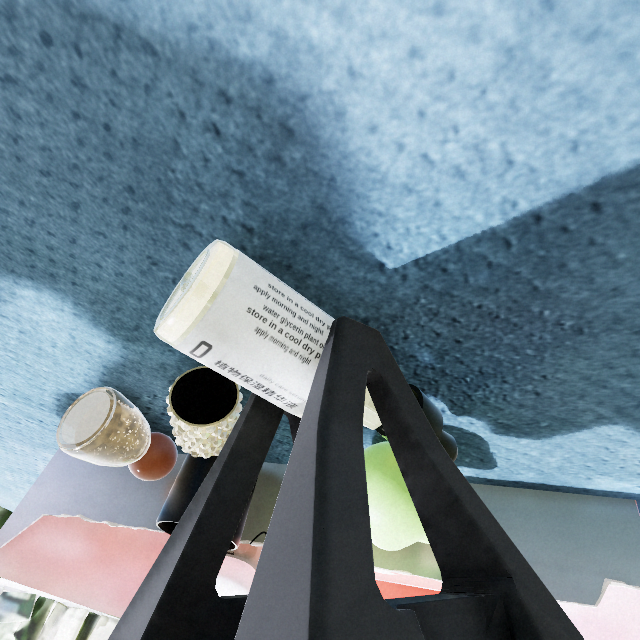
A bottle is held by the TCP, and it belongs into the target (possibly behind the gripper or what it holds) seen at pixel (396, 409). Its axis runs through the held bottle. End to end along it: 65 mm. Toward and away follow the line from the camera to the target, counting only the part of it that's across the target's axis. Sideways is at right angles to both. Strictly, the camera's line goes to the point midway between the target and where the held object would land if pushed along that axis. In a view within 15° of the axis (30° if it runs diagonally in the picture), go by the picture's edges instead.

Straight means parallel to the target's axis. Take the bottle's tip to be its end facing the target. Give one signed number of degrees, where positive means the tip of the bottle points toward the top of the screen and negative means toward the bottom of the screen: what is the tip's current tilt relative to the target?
7.4

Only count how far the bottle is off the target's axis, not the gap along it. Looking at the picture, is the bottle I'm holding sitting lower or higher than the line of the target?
lower

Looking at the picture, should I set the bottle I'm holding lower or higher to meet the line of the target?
higher

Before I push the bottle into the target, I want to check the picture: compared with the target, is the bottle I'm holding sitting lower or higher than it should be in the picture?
lower

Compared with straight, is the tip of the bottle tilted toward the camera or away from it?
The tip is tilted 5.0° toward the camera.
